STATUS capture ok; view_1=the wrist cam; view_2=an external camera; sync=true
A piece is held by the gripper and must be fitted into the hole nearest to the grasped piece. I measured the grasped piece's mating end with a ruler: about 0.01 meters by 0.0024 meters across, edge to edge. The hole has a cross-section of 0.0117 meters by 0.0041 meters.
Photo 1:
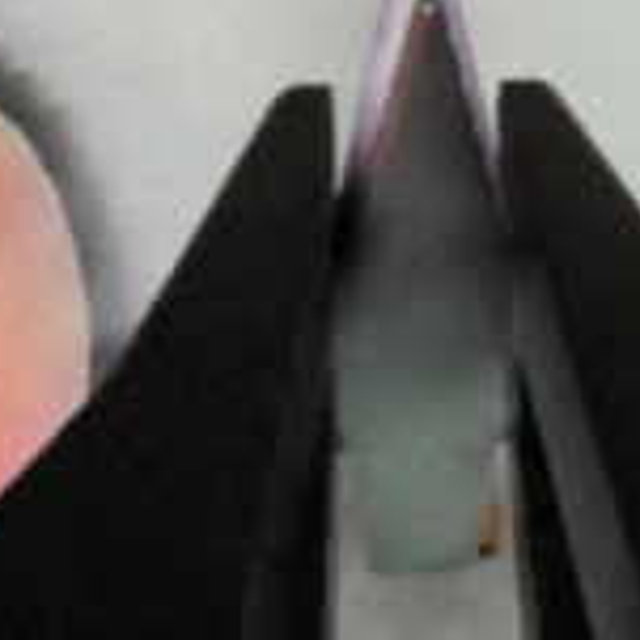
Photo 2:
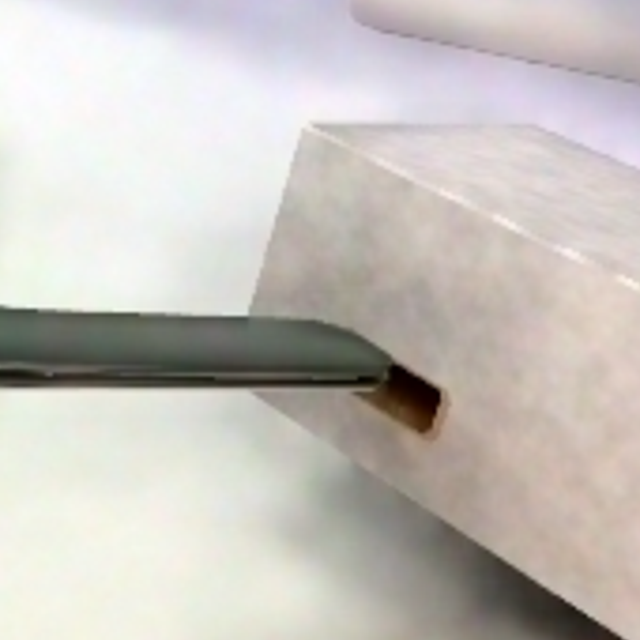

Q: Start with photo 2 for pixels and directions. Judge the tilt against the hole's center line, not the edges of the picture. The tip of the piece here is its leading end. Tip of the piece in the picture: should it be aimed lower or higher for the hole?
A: higher
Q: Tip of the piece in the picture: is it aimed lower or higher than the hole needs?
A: lower
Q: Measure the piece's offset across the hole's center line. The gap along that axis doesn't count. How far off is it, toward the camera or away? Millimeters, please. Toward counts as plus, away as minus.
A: +1.7 mm
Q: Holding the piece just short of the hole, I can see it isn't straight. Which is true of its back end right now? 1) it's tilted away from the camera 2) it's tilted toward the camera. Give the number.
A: 1
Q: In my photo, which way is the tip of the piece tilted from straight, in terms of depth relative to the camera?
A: Toward the camera
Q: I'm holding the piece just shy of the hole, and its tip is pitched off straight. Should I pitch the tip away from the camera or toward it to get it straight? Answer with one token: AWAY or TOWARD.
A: AWAY
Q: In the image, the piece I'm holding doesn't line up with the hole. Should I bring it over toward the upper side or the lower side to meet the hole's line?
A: lower
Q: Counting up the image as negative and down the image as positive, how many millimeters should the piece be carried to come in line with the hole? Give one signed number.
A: +2.1 mm
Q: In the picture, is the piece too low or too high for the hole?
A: It's too high in the picture.
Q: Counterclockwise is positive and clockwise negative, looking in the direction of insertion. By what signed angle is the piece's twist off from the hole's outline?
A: +4°
